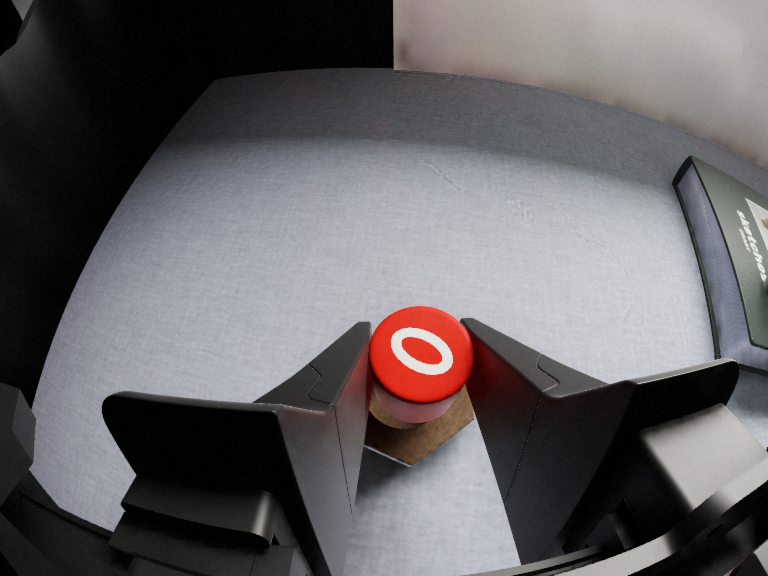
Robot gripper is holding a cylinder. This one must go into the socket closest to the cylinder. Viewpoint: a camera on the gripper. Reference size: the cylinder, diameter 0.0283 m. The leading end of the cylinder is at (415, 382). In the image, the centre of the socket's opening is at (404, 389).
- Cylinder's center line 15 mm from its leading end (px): (418, 368)
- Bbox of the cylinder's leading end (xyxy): [373, 344, 457, 423]
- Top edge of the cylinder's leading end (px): (414, 344)
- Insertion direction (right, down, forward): [0.03, 0.50, 0.86]
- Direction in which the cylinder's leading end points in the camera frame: [0.03, 0.53, 0.85]
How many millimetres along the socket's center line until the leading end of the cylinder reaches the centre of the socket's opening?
Unclear when looking along the axis: about 8 to 22 mm. A look from the side would help.
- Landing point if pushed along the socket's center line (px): (413, 390)
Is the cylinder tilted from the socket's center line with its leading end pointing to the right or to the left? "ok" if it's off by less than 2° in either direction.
ok
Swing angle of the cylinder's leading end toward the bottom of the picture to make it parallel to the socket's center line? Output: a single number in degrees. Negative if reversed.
-2
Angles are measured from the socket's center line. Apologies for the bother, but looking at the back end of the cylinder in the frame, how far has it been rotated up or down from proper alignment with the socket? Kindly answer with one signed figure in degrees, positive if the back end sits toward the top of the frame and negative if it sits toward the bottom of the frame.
+2°
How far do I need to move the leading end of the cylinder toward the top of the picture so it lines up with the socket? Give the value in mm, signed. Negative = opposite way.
0.6
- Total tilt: 2°
